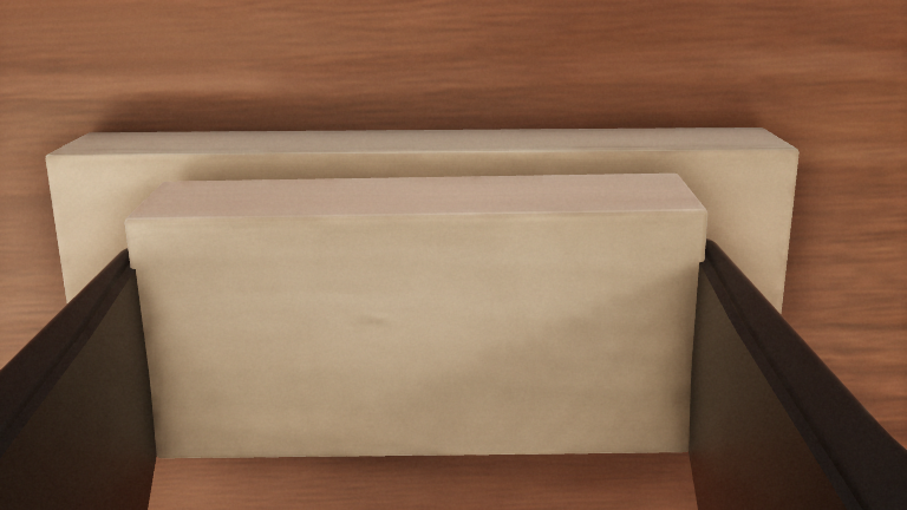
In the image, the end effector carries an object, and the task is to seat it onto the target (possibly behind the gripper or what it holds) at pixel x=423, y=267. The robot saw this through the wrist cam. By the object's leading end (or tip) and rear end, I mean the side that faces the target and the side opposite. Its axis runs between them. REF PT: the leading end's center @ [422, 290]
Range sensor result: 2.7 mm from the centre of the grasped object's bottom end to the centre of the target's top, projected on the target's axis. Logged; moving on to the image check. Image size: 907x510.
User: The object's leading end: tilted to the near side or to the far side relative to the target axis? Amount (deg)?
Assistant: 1 deg to the near side
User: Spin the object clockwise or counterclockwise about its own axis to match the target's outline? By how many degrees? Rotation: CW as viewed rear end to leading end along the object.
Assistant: 0 deg
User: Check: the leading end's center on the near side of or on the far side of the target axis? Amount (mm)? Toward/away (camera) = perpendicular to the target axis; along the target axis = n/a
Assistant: 2.0 mm to the far side
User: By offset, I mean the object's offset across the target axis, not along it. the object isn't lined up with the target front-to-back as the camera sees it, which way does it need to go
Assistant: forward, toward the camera
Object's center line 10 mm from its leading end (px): [419, 322]
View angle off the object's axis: 21 deg
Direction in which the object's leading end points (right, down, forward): [0.00, -0.33, 0.95]
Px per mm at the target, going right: 8.2
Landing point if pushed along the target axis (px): [423, 282]
